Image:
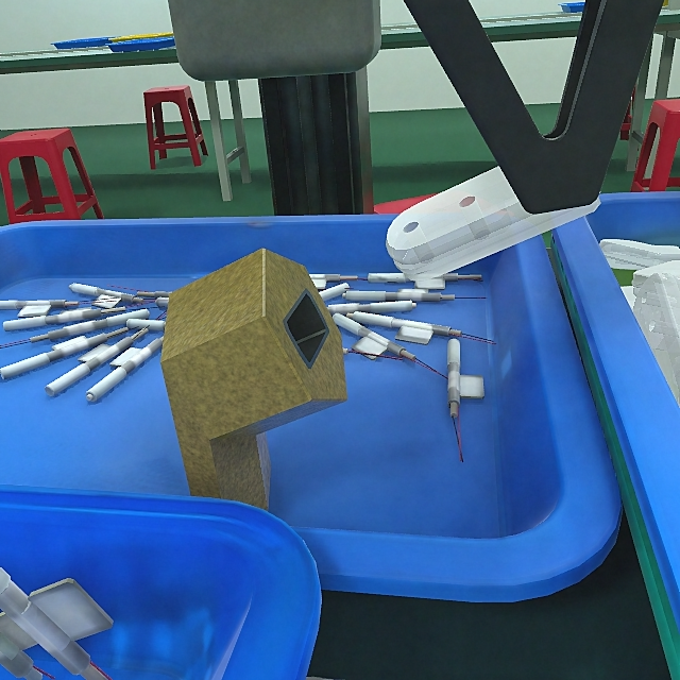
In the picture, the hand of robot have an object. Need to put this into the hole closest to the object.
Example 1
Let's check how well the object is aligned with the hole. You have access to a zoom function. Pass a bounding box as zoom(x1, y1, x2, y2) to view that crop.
zoom(220, 70, 570, 420)
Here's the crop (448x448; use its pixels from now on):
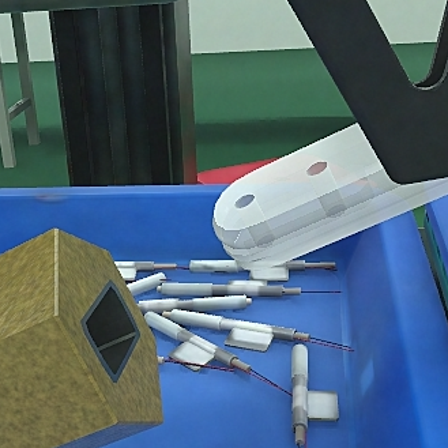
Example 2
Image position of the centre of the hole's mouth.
[112, 328]
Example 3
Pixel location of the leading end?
[220, 237]
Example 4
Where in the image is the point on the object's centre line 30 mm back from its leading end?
[368, 171]
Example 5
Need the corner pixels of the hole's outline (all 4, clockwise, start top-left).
[111, 284], [137, 332], [114, 377], [84, 324]
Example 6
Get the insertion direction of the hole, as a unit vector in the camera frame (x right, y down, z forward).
[-0.87, 0.36, 0.33]
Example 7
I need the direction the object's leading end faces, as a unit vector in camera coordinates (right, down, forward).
[-0.88, 0.35, 0.33]
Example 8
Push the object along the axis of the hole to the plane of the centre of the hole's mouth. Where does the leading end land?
[98, 292]
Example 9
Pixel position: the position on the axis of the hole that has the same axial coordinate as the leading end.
[236, 275]
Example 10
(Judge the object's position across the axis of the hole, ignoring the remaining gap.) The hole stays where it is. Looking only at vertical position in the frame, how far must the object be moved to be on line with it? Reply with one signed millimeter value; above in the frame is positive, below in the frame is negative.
-8 mm
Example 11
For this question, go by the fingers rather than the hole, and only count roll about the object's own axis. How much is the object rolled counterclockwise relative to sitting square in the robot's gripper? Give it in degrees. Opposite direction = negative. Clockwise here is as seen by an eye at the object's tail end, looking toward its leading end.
23
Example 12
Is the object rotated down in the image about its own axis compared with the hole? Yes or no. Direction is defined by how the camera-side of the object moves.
yes
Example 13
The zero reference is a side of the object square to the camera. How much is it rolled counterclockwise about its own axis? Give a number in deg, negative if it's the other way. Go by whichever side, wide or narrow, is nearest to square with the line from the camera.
30
